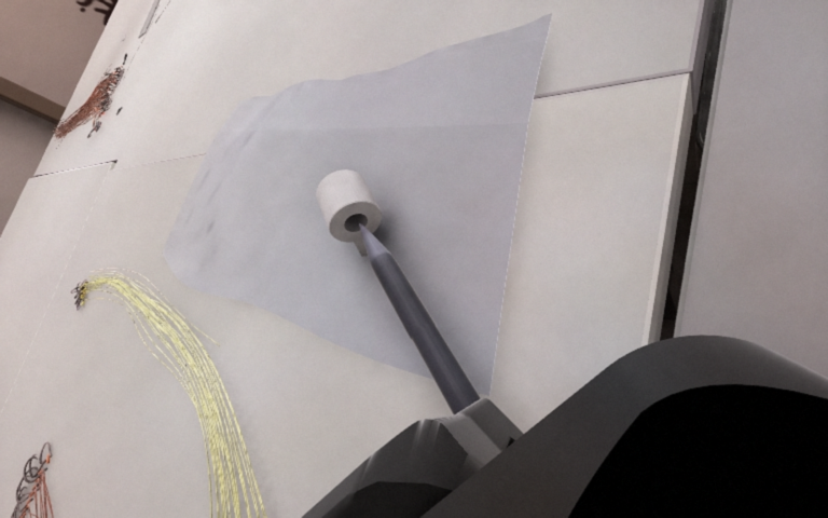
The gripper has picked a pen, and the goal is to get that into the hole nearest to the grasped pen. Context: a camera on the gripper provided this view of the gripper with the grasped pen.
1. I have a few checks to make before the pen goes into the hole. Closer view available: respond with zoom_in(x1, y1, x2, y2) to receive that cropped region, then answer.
zoom_in(300, 180, 410, 290)
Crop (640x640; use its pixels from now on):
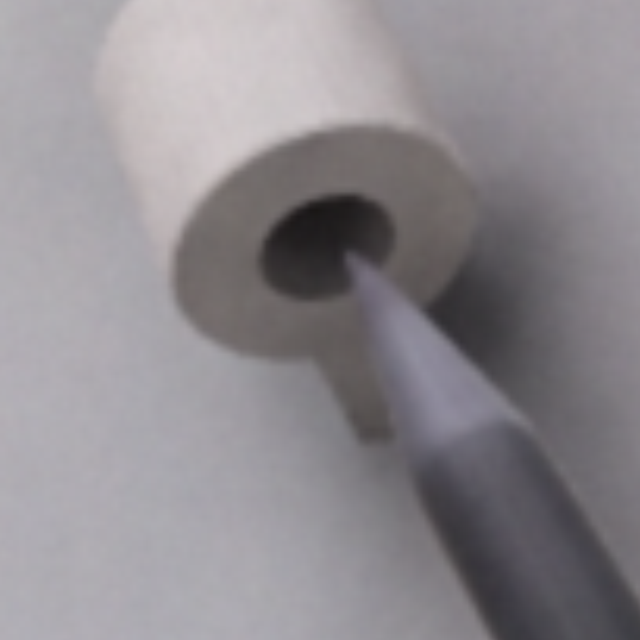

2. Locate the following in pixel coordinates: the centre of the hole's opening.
(327, 248)

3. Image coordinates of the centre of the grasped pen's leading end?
(352, 255)

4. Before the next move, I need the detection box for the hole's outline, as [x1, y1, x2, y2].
[259, 194, 394, 301]

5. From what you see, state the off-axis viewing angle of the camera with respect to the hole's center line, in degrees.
46.3 degrees

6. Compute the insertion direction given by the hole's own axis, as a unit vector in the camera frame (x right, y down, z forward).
[-0.39, -0.72, 0.58]

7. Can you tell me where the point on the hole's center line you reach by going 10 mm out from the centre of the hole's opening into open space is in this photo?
(372, 347)

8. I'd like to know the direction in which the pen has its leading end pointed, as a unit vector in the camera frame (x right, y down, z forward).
[-0.41, -0.61, 0.68]

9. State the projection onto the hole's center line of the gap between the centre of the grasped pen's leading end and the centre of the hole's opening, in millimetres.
0.9 mm

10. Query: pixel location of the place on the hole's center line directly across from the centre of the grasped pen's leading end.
(331, 256)

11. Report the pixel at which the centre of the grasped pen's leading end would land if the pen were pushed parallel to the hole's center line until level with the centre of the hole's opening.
(348, 247)

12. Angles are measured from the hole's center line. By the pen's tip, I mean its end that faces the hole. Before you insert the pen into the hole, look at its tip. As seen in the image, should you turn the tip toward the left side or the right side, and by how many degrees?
The right side, 3.5 degrees

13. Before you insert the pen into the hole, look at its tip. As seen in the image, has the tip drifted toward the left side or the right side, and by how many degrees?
The left side, 3.5 degrees

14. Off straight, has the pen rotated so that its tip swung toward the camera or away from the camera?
Away from the camera

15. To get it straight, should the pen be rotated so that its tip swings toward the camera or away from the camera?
Toward the camera

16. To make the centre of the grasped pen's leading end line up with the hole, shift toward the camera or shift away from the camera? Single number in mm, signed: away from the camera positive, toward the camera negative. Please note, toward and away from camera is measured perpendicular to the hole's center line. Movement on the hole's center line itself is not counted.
-0.7

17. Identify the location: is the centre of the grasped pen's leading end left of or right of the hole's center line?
right

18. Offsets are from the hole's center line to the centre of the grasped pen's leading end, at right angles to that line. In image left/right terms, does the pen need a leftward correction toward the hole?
Yes
